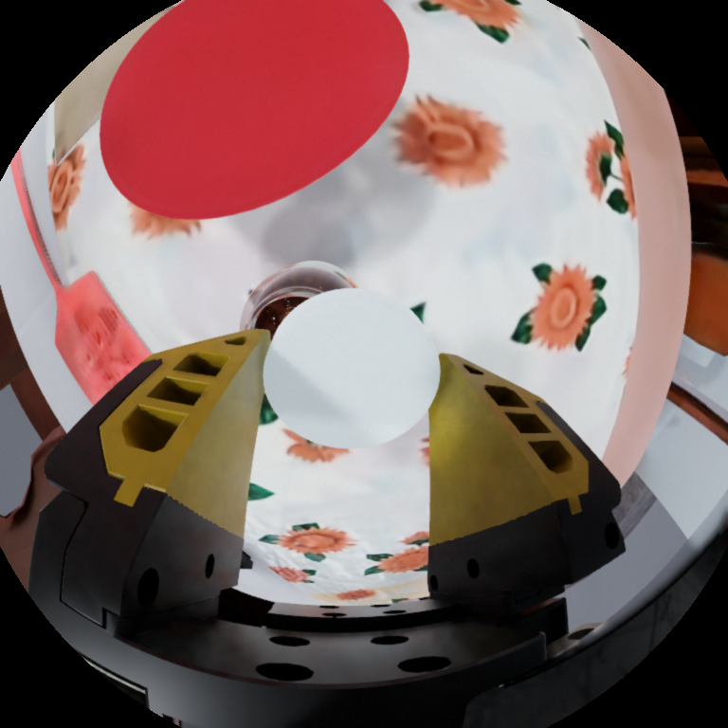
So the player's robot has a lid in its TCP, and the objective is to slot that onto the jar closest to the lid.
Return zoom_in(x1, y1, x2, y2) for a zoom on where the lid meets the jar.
zoom_in(90, 200, 490, 600)
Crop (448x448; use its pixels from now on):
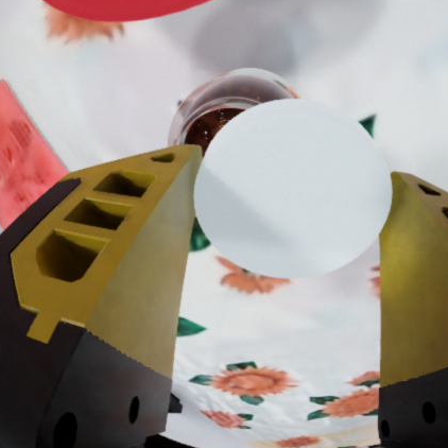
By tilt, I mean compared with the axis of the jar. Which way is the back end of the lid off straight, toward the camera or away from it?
Away from the camera, by 5°.
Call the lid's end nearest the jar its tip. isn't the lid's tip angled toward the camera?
yes
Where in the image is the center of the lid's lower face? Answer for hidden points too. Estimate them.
[292, 189]
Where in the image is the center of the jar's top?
[232, 168]
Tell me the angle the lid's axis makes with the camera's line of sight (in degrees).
32°
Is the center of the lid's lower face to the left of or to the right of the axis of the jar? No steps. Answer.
Right
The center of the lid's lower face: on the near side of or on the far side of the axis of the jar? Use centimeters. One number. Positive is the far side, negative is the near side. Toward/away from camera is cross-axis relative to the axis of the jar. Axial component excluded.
-0.77
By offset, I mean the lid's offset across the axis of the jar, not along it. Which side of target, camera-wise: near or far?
Near.
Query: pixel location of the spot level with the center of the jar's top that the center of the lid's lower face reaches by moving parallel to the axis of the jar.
[290, 159]
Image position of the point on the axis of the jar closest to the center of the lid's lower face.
[220, 200]
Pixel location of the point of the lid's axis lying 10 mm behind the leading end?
[294, 209]
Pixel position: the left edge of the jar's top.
[168, 158]
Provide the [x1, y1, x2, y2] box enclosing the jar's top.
[168, 102, 298, 224]
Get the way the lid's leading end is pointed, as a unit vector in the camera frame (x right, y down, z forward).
[-0.08, -0.52, 0.85]
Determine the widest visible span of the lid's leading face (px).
183 px
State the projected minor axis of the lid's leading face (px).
157 px
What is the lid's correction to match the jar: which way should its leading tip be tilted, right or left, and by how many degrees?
Right, 2 degrees
